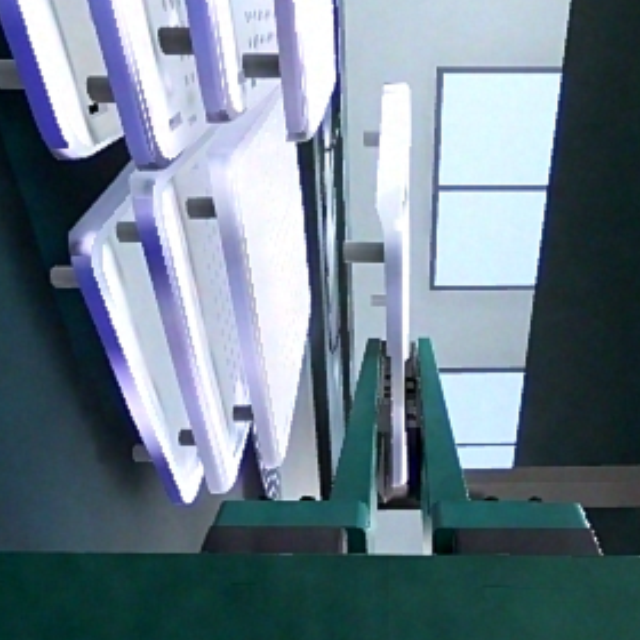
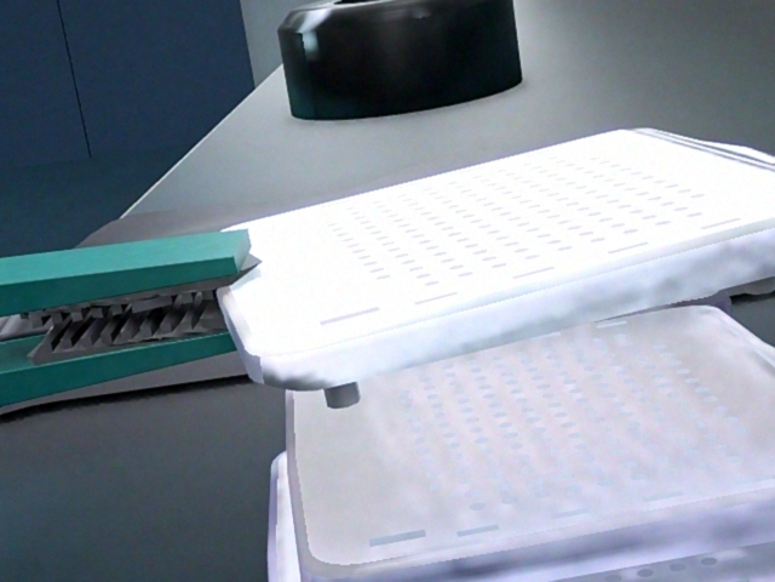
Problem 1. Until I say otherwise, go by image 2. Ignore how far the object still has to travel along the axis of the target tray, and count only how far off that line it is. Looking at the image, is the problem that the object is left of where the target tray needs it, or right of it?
It's left of it.

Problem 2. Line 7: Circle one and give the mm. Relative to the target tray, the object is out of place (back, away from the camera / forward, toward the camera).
Forward, toward the camera, 4.6 mm

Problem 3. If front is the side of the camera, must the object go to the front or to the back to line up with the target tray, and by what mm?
To the back, 4.6 mm.

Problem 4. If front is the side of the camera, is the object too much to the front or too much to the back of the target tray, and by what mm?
Too much to the front, 4.6 mm.

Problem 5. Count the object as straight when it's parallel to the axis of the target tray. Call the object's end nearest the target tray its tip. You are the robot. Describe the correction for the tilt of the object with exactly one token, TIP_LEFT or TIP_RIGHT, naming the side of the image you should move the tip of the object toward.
TIP_LEFT

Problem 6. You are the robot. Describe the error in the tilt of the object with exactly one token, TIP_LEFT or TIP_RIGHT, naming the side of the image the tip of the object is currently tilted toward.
TIP_RIGHT

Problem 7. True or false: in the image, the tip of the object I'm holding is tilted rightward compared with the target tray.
True
